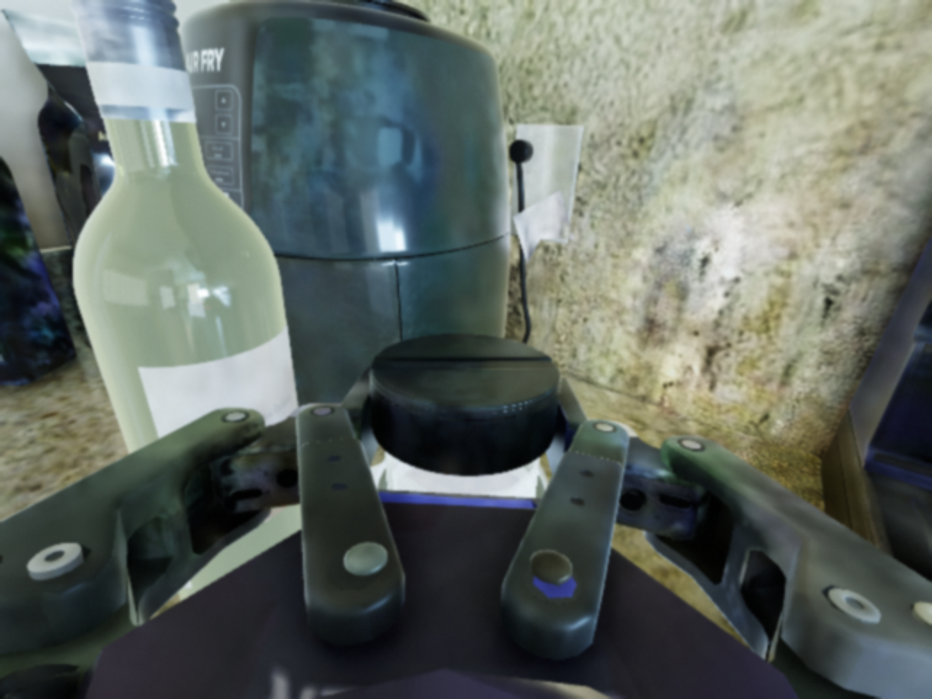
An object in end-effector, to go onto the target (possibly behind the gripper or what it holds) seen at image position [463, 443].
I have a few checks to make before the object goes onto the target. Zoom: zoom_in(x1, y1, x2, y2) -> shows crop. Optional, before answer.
zoom_in(280, 340, 580, 640)
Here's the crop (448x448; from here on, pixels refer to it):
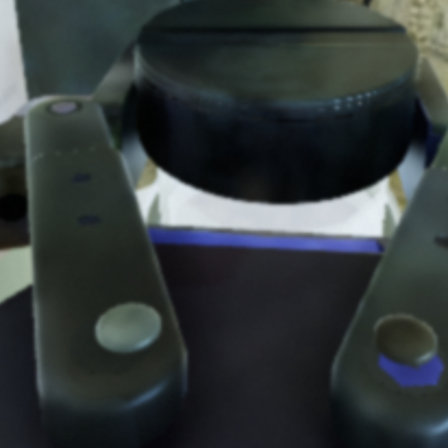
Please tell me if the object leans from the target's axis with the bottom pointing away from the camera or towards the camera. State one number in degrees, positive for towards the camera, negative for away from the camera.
5
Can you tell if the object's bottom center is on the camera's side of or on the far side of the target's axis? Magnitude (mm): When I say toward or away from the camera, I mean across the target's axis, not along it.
0 mm
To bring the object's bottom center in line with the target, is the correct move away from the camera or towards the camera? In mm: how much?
0 mm
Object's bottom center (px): [274, 122]
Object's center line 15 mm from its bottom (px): [277, 56]
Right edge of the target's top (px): [392, 161]
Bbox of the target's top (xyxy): [156, 94, 390, 241]
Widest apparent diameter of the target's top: 234 px
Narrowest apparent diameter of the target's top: 145 px
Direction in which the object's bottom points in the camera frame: [-0.04, 0.93, 0.35]
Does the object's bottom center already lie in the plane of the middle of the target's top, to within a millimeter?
No
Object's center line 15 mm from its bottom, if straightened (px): [277, 58]
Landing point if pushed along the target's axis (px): [273, 155]
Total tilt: 5 deg
